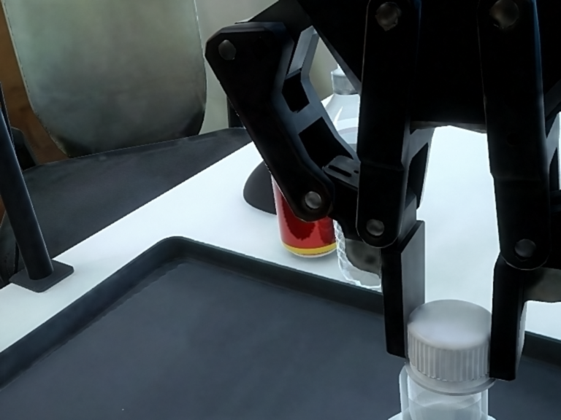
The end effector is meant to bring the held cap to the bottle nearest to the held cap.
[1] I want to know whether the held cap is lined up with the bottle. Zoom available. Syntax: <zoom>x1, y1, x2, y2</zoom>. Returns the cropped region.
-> <zoom>350, 240, 530, 420</zoom>
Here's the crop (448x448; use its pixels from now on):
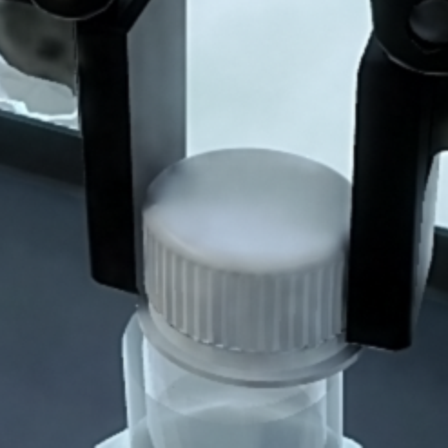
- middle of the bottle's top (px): (233, 342)
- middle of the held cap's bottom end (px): (253, 316)
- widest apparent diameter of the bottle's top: 184 px
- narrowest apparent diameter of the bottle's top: 122 px
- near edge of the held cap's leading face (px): (255, 391)
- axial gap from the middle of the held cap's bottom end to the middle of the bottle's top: 7.2 mm
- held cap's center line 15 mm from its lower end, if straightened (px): (251, 215)
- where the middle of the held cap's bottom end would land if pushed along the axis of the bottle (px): (253, 362)
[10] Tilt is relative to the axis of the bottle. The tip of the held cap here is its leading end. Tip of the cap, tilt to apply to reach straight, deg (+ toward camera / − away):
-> -4°
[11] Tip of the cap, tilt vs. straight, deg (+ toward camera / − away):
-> 4°
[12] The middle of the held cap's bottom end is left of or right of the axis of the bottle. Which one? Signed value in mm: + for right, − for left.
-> 2.3
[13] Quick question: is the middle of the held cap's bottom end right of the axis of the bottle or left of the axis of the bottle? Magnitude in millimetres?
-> right, 2.3 mm
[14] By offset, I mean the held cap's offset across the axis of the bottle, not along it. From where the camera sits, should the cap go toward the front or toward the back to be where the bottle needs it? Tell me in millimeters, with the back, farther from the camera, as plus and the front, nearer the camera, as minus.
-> +3.4 mm
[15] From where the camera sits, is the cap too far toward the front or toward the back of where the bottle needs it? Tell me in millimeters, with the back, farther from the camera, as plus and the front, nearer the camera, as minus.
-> -3.4 mm
